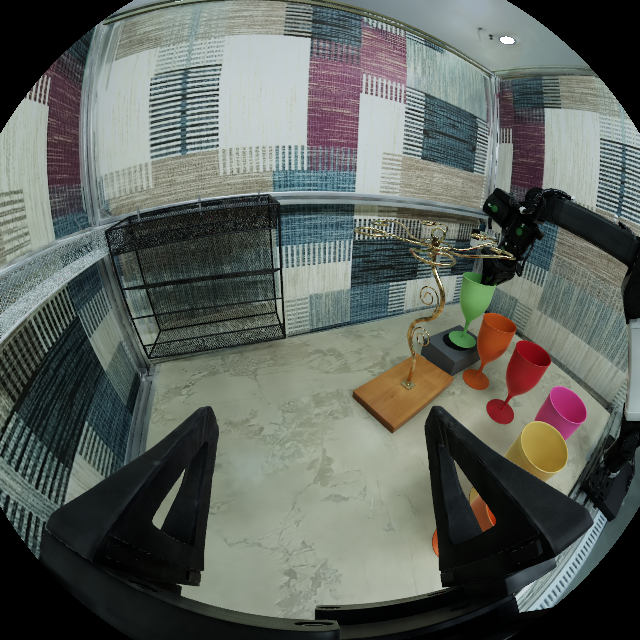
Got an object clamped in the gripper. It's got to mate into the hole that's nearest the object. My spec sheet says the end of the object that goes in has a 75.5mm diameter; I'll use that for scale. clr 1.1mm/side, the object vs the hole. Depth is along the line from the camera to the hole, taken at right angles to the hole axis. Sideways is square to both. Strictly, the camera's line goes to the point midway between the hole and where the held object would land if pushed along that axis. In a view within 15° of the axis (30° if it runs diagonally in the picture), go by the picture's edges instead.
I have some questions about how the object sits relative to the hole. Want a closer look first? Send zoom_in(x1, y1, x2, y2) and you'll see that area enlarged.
zoom_in(410, 260, 520, 370)
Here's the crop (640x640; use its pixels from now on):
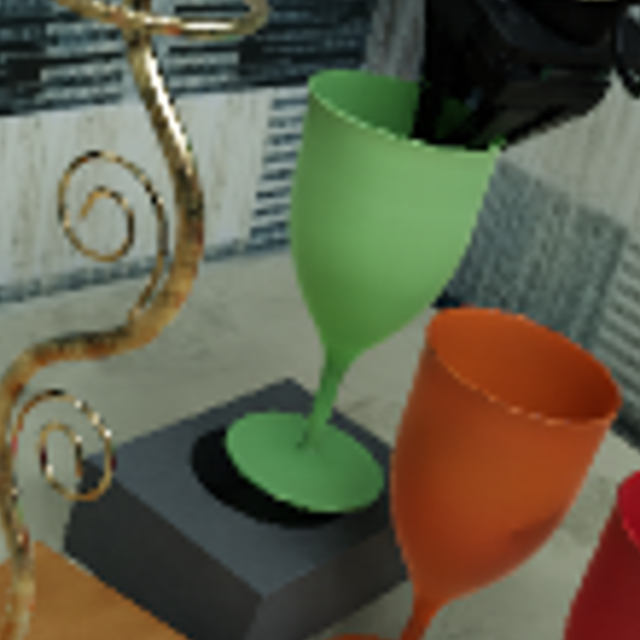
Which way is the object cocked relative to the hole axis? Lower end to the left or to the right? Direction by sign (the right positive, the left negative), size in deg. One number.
0
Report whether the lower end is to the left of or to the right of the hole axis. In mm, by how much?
Hard to tell from this view: probably between 4.0 mm right and 16.0 mm right. I'd look again from closer, or from another side.
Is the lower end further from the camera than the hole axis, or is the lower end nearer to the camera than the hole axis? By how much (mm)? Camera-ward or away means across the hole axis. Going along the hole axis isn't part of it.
Unclear from this view: probably between 17.0 mm nearer and 4.0 mm further. I'd look again from closer, or from another side.
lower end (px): [304, 462]
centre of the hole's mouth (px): [269, 475]
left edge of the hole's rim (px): [191, 446]
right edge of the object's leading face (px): [381, 490]
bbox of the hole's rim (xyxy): [189, 426, 348, 528]
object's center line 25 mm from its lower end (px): [320, 414]
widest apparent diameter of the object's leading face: 164 px
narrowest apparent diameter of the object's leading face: 83 px
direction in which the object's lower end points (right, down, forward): [-0.01, 0.86, 0.50]
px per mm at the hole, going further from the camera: 1.1
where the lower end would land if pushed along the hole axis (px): [295, 485]
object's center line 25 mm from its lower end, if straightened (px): [320, 414]
